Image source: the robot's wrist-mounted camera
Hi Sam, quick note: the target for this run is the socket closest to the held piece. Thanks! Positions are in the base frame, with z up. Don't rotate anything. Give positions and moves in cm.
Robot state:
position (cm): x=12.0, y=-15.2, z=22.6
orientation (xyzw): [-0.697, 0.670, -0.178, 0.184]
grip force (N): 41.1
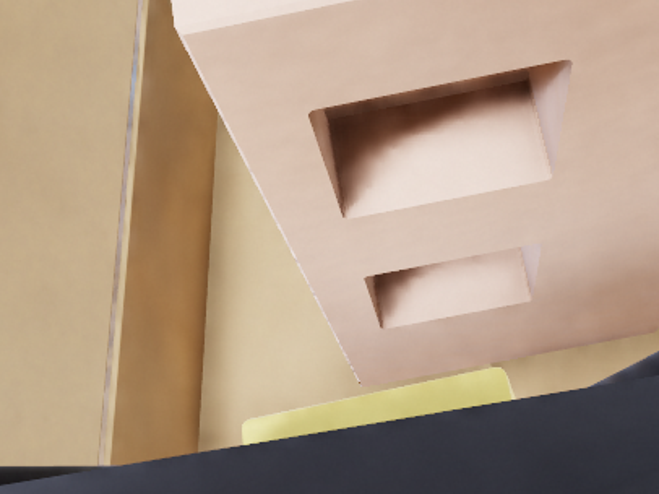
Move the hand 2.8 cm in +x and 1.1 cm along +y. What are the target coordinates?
x=14.8, y=-14.1, z=22.6
